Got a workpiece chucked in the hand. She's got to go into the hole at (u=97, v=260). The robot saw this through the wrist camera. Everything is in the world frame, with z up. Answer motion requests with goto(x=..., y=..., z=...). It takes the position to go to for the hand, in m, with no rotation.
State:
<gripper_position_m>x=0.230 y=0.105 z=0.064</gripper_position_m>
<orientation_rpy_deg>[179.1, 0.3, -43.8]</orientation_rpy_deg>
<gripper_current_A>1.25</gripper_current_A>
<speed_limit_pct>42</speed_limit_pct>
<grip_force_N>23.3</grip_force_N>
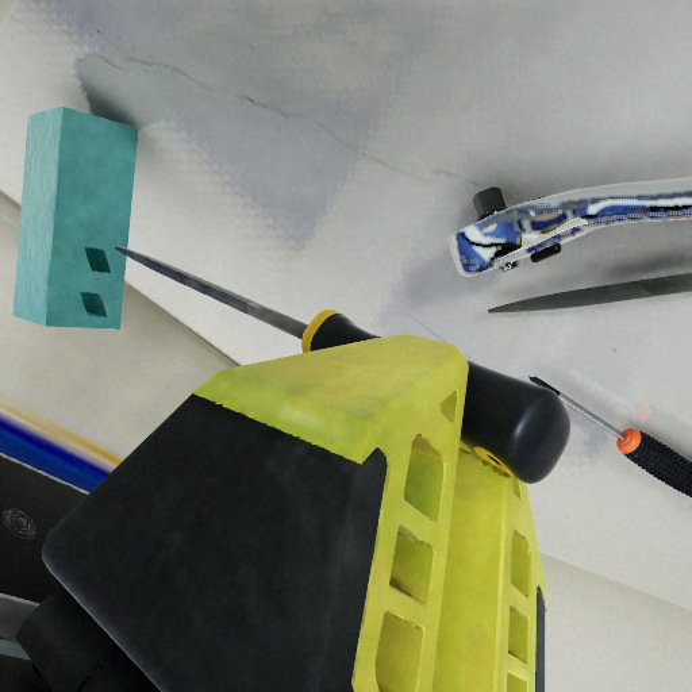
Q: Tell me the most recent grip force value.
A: 23.3 N

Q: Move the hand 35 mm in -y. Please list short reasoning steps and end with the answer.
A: Now at x=0.230 y=0.105 z=0.064
Move by x=0.000 y=-0.035 z=0.000
x: 0.230 + 0.000 = 0.230
y: 0.105 - 0.035 = 0.070
z: 0.064 + 0.000 = 0.064
Final answer: goto(x=0.230, y=0.070, z=0.064)
